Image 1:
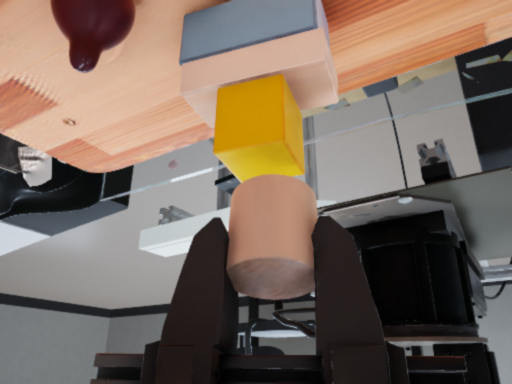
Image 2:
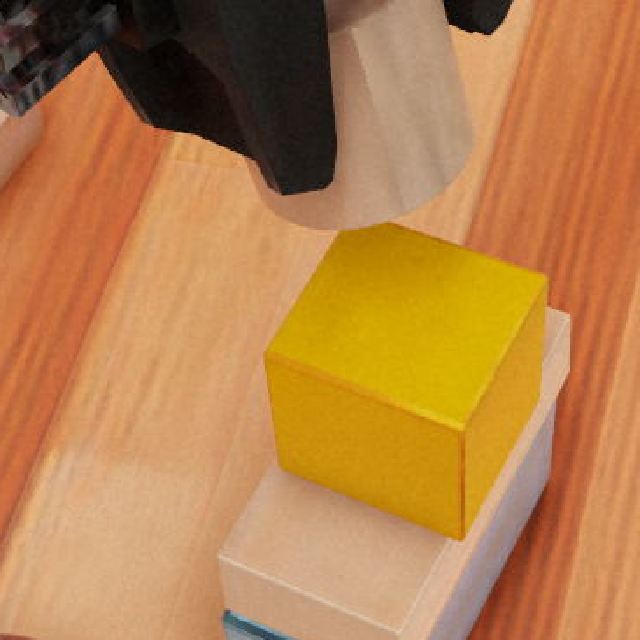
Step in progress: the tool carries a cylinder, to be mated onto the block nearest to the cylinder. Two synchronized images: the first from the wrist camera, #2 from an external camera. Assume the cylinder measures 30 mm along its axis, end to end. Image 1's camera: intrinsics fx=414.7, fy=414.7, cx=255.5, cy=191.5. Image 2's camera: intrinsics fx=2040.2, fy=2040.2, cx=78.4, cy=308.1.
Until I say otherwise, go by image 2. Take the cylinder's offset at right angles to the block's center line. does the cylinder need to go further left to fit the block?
no
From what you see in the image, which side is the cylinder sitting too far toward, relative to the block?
The left
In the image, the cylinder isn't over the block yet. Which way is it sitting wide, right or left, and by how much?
Left, 5 mm
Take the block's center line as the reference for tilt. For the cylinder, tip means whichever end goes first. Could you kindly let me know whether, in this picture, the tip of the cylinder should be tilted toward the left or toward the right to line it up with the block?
The tip should be tilted toward the left.
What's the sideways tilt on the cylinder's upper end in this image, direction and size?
Left, 11.4°
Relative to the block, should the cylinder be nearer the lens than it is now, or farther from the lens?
Nearer
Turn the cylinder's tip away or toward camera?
away
